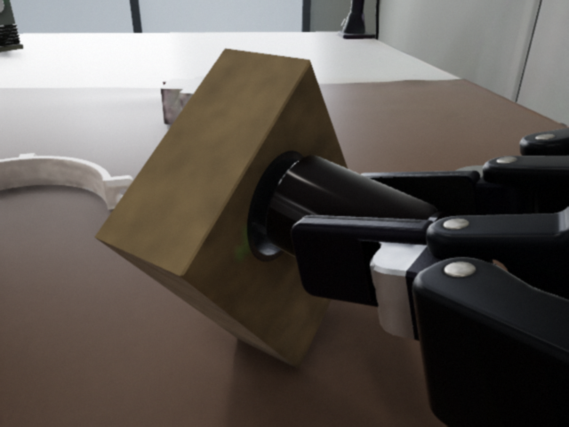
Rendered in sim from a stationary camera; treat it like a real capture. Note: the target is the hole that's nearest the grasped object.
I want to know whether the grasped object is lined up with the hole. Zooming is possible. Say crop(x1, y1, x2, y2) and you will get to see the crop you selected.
crop(200, 80, 440, 320)
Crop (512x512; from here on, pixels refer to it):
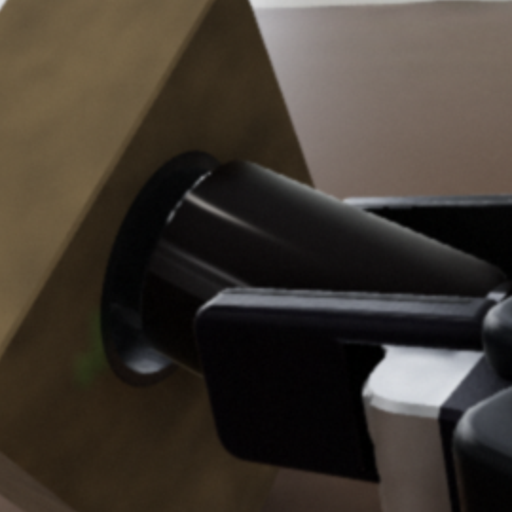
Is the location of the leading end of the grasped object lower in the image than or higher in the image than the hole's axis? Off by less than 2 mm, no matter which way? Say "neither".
Higher
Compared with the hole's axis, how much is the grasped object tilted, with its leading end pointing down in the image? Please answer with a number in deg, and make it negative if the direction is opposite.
-8
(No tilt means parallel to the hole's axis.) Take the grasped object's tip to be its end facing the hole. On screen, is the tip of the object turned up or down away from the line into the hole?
up
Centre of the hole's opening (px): (174, 271)
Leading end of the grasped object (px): (202, 256)
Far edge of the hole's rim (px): (219, 284)
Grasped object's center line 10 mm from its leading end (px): (259, 284)
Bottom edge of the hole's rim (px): (142, 373)
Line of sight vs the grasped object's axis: 63°
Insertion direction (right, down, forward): [-0.84, -0.27, 0.48]
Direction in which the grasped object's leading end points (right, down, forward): [-0.79, -0.40, 0.46]
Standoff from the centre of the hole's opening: 3.3 mm
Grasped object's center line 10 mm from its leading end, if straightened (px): (263, 275)
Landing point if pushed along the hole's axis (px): (183, 250)
